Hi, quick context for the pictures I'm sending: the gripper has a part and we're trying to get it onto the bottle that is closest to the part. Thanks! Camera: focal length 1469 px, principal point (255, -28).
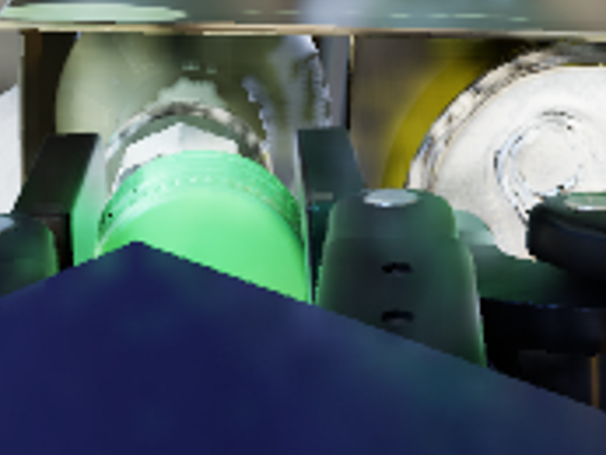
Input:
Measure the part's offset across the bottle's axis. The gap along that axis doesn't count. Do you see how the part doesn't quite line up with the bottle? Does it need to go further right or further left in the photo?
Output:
It needs to go further left.
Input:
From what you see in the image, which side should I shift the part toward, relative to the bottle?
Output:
The left
